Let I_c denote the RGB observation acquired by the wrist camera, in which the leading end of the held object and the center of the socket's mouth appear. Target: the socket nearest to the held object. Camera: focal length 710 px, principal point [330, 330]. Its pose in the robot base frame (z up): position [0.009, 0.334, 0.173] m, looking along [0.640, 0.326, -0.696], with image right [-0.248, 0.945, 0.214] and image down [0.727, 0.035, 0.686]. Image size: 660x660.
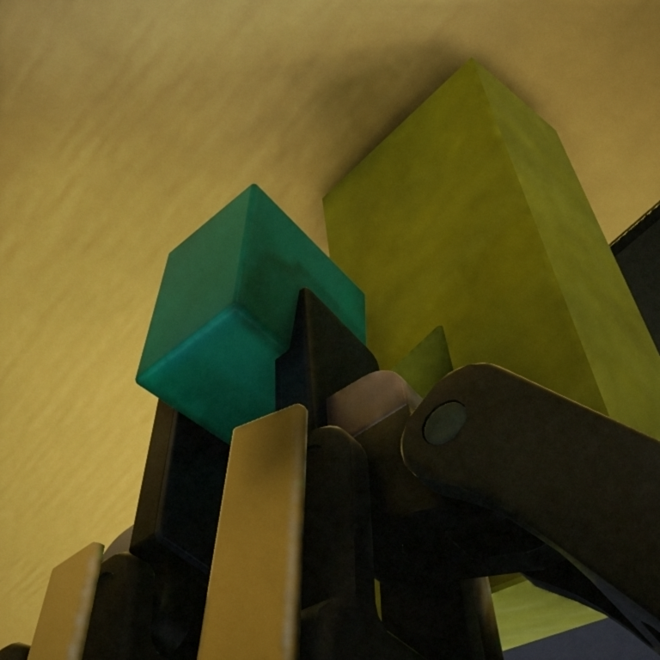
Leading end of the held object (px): [323, 381]
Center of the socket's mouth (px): [417, 420]
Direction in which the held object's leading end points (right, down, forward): [0.62, 0.55, 0.56]
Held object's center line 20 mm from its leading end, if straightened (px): [237, 347]
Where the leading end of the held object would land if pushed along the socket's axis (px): [409, 415]
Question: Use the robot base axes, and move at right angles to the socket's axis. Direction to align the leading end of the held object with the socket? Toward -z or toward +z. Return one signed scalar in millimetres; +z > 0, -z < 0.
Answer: 2.4
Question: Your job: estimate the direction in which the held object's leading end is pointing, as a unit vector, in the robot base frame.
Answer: [0.60, 0.79, 0.12]
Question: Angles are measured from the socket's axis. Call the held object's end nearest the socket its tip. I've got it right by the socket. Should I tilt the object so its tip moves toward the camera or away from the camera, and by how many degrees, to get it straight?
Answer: Tip toward the camera, 2°
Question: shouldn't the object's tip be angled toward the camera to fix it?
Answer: yes
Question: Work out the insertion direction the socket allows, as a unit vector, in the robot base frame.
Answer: [0.42, 0.91, 0.00]
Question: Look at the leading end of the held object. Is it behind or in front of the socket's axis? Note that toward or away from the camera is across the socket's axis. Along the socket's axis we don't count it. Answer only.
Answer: Behind
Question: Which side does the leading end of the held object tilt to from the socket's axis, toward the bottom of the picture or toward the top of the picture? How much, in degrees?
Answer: 14 deg down
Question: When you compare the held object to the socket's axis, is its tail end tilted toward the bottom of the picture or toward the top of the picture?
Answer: Up
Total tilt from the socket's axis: 14 deg
